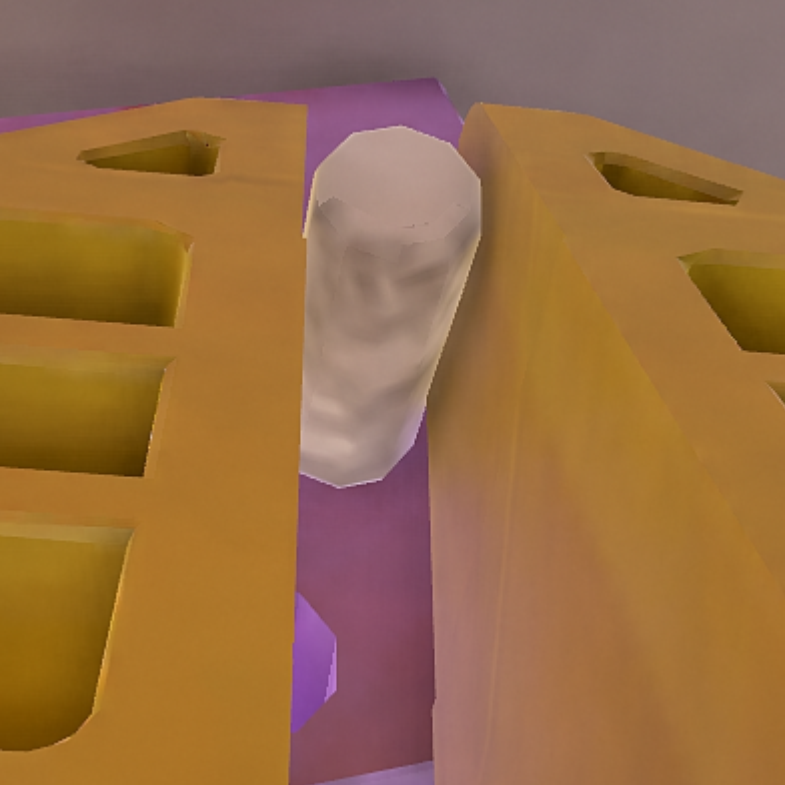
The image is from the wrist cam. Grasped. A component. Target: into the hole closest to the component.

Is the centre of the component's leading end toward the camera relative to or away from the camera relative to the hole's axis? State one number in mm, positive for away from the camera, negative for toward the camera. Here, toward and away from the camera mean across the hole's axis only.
+2.2
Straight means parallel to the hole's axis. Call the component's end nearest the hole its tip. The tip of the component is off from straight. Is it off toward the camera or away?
away
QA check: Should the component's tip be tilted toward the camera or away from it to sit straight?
The tip should be tilted 15° toward the camera.
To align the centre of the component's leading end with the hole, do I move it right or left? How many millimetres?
left, 4.0 mm
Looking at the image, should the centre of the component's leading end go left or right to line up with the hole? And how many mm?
left, 4.0 mm
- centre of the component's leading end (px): (339, 432)
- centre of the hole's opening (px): (236, 655)
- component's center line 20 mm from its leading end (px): (392, 221)
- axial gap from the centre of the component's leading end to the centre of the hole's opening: 17.7 mm
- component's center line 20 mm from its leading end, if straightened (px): (388, 138)
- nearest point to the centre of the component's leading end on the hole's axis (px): (262, 451)
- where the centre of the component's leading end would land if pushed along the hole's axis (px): (306, 635)
